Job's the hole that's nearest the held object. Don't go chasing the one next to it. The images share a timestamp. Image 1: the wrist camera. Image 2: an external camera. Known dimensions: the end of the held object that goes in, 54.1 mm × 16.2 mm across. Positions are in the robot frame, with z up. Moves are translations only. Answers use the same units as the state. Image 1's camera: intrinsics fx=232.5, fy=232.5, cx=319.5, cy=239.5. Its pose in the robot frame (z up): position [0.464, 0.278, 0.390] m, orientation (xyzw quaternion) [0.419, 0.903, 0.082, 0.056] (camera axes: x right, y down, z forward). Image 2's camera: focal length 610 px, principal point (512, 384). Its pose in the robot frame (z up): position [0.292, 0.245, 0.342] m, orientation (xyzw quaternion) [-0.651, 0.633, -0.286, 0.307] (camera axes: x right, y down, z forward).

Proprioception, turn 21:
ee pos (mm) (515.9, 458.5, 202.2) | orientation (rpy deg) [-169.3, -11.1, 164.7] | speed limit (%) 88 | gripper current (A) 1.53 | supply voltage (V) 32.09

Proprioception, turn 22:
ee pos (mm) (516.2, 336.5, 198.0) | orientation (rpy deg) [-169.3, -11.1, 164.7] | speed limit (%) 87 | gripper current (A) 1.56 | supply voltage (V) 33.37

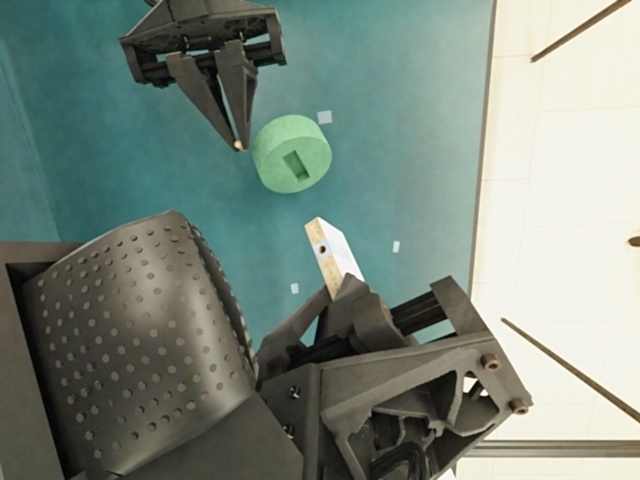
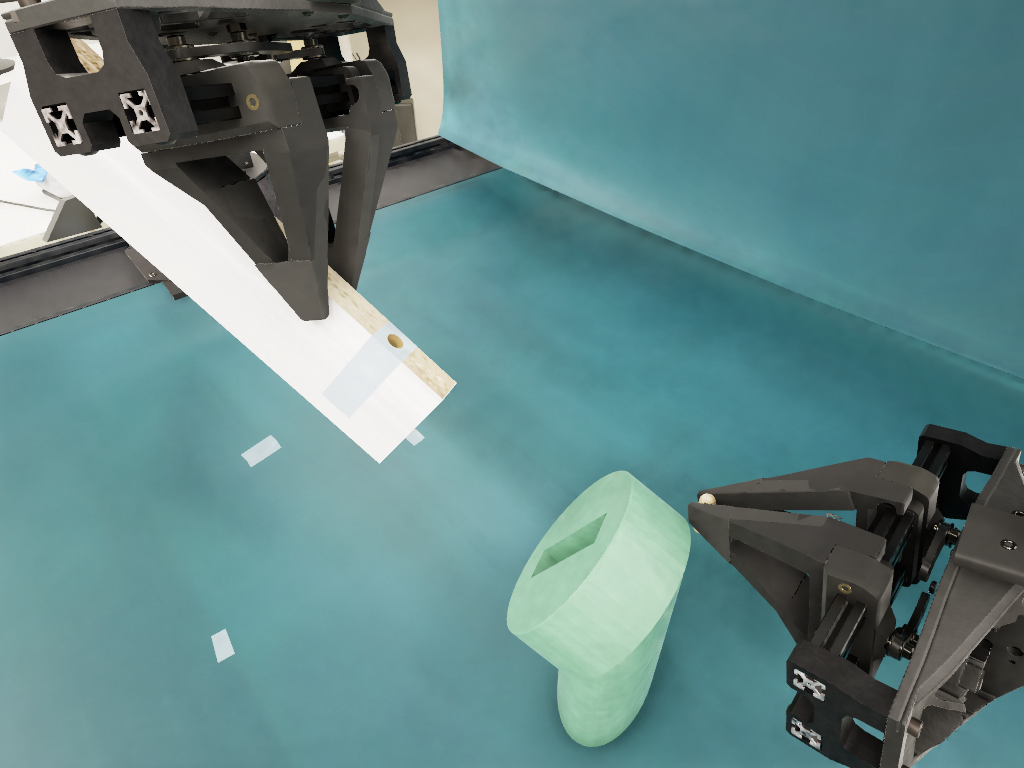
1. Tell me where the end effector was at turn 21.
(515.9, 458.5, 202.2)
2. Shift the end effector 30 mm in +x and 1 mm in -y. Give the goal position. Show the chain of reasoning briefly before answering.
Now at (516.2, 336.5, 198.0)
Move by (30.0, -1.0, 0.0)
x: 516.2 + 30.0 = 546.2
y: 336.5 - 1.0 = 335.5
z: 198.0 + 0.0 = 198.0
Answer: (546.2, 335.5, 198.0)
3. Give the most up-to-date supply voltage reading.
33.37 V
